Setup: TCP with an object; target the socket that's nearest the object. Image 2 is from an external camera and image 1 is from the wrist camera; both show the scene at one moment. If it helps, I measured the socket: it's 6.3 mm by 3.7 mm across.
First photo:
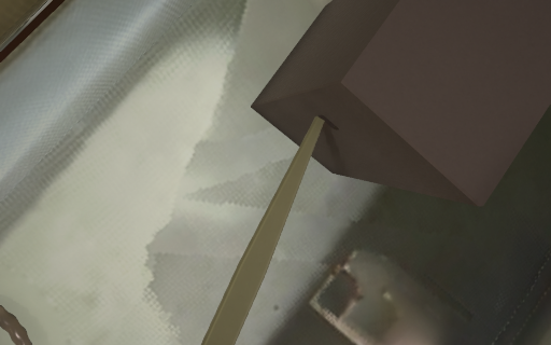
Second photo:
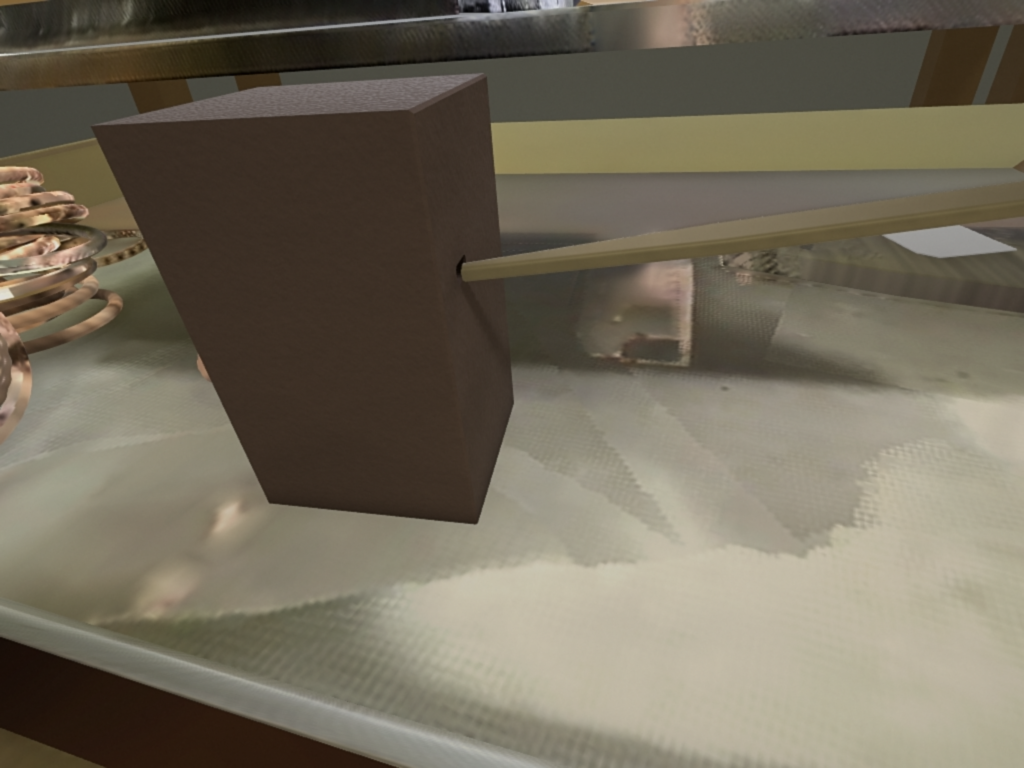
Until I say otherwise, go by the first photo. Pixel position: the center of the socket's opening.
(328, 122)

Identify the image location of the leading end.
(319, 118)

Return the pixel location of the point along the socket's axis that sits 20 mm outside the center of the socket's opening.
(284, 184)

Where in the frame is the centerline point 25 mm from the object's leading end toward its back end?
(279, 207)

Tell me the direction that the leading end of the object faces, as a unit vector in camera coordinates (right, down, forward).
[0.41, -0.90, 0.11]

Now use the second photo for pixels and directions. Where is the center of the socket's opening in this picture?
(461, 270)

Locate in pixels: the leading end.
(462, 272)

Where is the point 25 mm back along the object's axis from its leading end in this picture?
(611, 253)

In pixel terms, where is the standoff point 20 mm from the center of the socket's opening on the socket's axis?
(577, 271)

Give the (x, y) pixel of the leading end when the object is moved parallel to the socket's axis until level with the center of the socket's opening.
(457, 272)

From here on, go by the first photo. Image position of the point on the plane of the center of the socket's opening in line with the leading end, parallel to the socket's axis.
(322, 115)

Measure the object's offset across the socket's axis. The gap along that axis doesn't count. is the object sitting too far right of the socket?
no

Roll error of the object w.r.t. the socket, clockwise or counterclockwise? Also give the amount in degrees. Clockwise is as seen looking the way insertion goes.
counterclockwise, 5 deg

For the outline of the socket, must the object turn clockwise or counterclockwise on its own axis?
clockwise

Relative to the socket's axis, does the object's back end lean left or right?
right

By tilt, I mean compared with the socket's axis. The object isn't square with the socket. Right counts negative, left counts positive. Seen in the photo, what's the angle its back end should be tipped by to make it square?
11°

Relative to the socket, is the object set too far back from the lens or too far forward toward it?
Too far forward toward the lens, 1.5 mm.

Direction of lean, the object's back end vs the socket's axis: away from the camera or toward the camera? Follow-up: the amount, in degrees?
toward, 1 deg

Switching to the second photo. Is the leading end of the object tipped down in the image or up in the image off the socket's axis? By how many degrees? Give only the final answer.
down, 8 deg

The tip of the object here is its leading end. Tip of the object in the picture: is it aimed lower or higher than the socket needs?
lower
